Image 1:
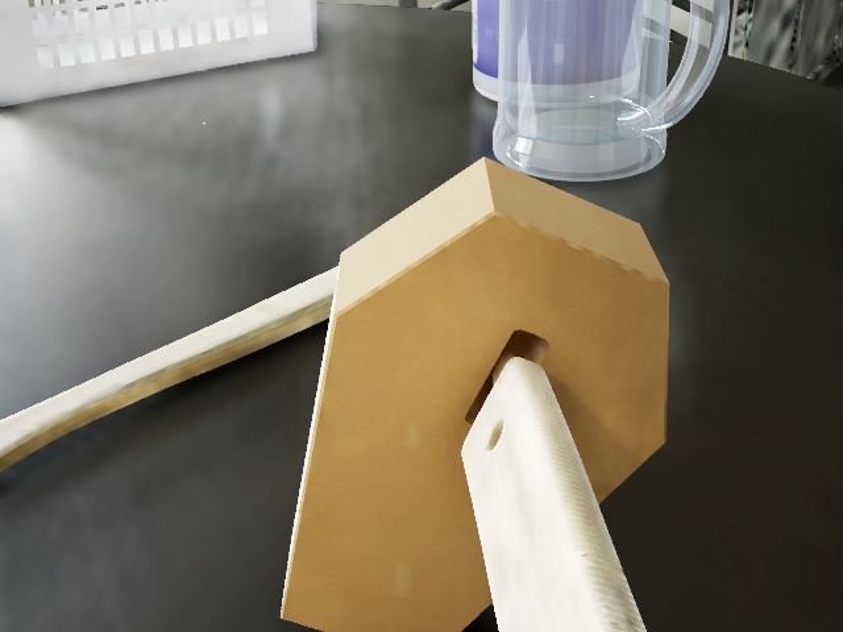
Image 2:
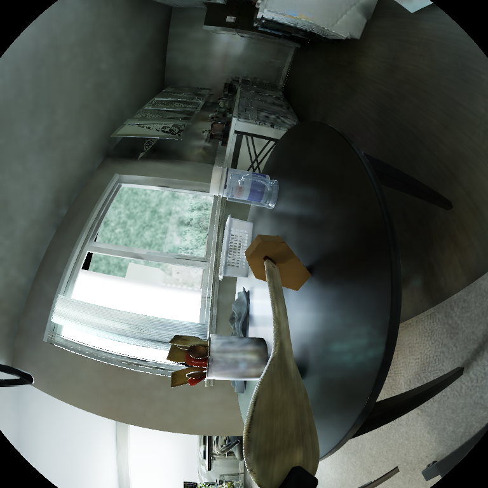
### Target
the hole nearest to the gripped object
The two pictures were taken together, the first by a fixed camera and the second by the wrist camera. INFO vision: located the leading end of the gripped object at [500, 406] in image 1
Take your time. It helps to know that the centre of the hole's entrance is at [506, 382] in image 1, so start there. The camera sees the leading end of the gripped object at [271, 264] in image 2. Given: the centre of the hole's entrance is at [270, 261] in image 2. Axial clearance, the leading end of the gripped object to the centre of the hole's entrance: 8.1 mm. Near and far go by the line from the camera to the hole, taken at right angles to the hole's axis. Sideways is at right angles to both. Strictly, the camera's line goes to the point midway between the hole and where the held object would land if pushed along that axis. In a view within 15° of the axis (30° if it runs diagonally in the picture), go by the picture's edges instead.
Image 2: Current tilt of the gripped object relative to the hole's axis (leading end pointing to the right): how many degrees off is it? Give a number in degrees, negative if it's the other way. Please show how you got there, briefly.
Leading end at [271, 264]
50 mm back along its center line: [272, 278]
If it were straight, that would be at [279, 280]
The difference has a component of 5.0 px to the left
At about 0.72 px/mm, that's 5.0 / 0.72 = 6.9 mm
Its back end leans asin(6.9 / 50) = 8° that way, so its leading end points to the right
Answer: 8
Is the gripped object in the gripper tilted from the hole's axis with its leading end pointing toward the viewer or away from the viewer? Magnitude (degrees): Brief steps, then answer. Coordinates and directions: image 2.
Leading end at [271, 264]
50 mm back along its center line: [272, 278]
If it were straight, that would be at [279, 280]
The difference has a component of 3.9 px toward the viewer
At about 0.59 px/mm, that's 3.9 / 0.59 = 6.6 mm
Its back end leans asin(6.6 / 50) = 8° that way, so its leading end points away from the viewer
Answer: away, 8°
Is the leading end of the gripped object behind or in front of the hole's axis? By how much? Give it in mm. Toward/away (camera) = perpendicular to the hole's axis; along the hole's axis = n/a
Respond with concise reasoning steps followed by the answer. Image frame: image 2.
Image 2: leading end at [271, 264], hole at [270, 261]
Image 1: leading end at [500, 406], hole at [506, 382]
Let g be the gap along the axis, d the offset away from image 2's camera, and s the offset to the right in image 2
s ≈ -0.7 mm
In image 2 it looks 5.6 mm out along the axis: 0.49 g + 0.87 d = 5.6
In image 1 it looks -2.0 mm across the axis (right is positive): -0.88 d + 0.48 s = -2.0
Solving: g = 8.1 mm, d = 1.9 mm
Answer: behind, 1.9 mm
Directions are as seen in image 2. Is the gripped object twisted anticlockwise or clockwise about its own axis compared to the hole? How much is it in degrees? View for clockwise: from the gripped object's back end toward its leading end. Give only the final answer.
clockwise, 2°
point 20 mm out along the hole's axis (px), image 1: [515, 438]
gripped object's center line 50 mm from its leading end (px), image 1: [533, 533]
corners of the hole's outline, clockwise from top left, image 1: [515, 326], [553, 341], [497, 434], [462, 421]
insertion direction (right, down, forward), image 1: [-0.01, -0.49, 0.87]
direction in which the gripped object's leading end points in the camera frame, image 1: [-0.03, -0.31, 0.95]
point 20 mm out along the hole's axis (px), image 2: [273, 266]
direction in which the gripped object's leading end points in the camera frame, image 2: [0.07, -0.31, 0.95]
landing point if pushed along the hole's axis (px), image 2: [270, 262]
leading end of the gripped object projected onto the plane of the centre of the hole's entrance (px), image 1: [497, 385]
